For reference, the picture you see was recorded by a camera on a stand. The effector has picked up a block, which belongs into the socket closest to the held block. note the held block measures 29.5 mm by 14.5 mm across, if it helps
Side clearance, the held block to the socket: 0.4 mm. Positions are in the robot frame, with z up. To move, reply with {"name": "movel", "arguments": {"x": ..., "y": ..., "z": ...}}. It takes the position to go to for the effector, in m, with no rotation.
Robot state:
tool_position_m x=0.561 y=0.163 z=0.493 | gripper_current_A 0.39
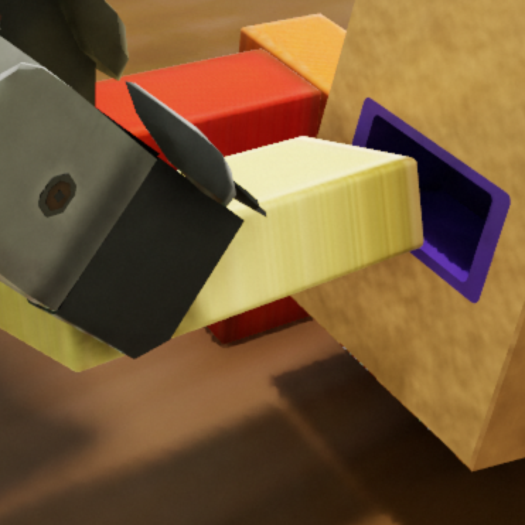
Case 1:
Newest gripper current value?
0.39 A
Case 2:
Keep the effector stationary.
{"name": "movel", "arguments": {"x": 0.561, "y": 0.163, "z": 0.493}}
